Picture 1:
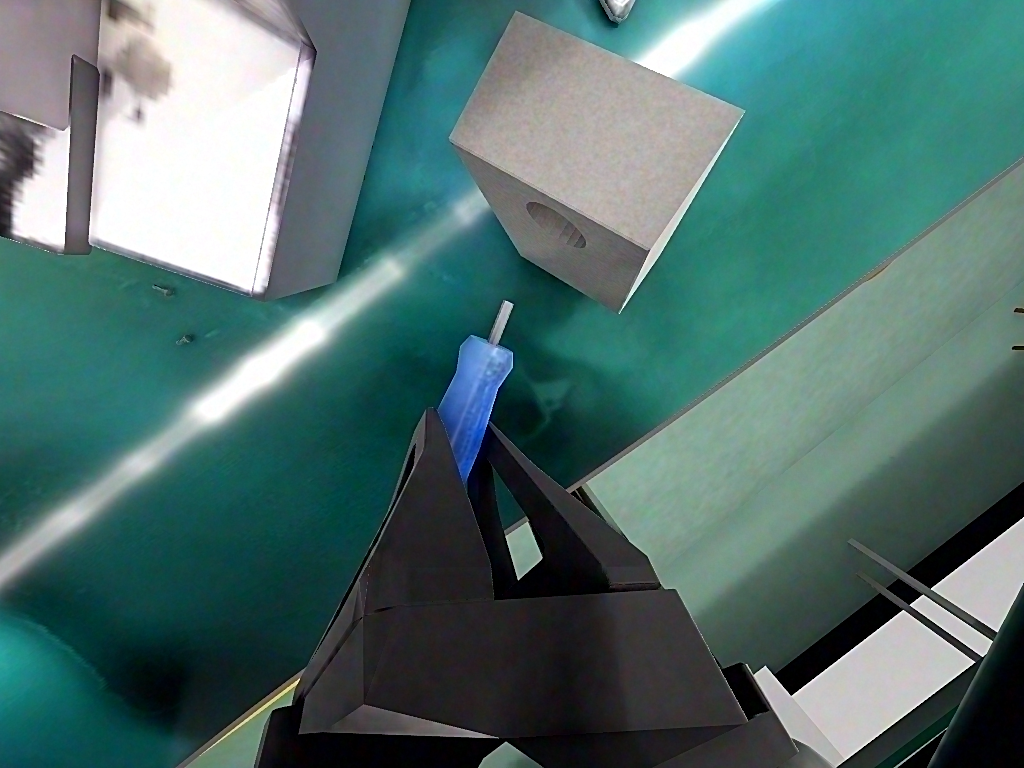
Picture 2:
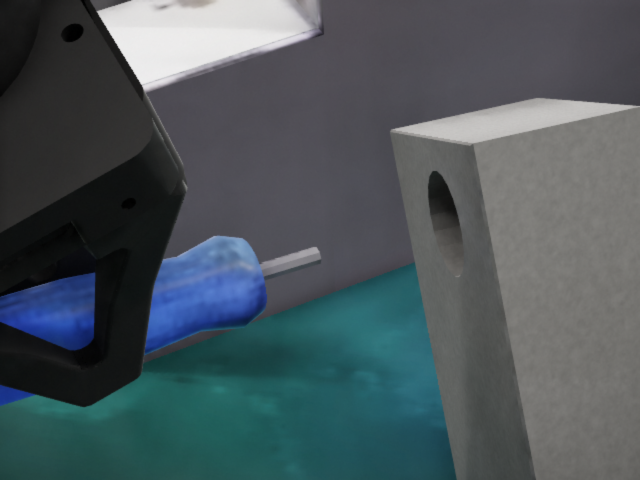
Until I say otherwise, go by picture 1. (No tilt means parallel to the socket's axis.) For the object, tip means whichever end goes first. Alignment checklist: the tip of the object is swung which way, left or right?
left
